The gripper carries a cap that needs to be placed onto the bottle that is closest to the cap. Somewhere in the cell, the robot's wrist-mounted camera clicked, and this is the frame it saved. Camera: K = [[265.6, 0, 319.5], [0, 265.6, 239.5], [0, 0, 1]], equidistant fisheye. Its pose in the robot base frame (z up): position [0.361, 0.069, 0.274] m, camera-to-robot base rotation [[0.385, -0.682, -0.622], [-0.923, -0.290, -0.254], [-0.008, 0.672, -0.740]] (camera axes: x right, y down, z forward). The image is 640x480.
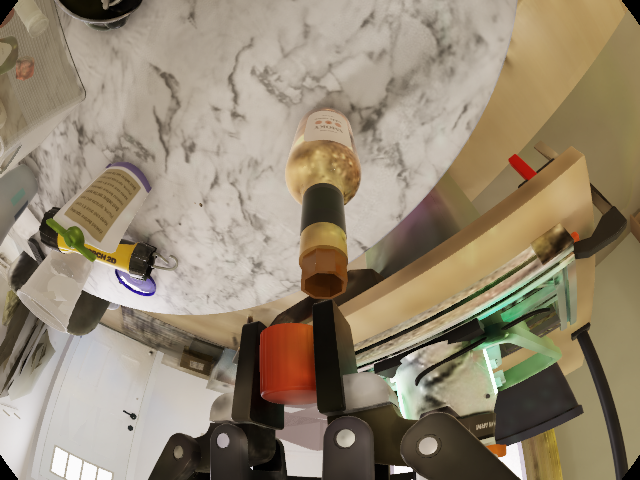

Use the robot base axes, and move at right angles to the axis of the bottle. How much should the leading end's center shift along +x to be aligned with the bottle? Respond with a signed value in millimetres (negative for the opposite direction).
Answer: 6.3

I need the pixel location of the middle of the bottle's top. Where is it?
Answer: (324, 285)

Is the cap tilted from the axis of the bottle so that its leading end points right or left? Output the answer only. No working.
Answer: left

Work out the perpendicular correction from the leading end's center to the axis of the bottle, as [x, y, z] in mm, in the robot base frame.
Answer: [6.3, -8.7, 0.0]

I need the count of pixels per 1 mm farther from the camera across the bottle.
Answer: 1.6

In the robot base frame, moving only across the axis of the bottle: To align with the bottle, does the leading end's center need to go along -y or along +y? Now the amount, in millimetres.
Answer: -y, 8.7 mm

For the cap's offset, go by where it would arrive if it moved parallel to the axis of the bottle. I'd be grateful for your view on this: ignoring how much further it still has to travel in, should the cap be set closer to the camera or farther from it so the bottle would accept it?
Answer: closer

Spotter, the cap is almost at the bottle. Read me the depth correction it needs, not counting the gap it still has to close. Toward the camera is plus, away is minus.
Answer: +3.0 mm

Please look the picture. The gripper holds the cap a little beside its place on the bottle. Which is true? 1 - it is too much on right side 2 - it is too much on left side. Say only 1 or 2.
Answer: 2

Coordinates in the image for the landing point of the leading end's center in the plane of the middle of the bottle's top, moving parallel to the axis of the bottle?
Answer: (297, 289)

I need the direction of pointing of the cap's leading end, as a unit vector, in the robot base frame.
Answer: [-0.02, 0.05, -1.00]

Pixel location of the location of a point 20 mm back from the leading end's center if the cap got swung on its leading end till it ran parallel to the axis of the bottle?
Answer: (290, 393)

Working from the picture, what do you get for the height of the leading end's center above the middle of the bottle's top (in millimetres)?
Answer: 21.5 mm

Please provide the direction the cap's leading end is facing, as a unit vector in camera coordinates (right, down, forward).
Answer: [-0.05, -0.67, 0.74]

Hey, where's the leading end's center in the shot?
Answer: (293, 338)
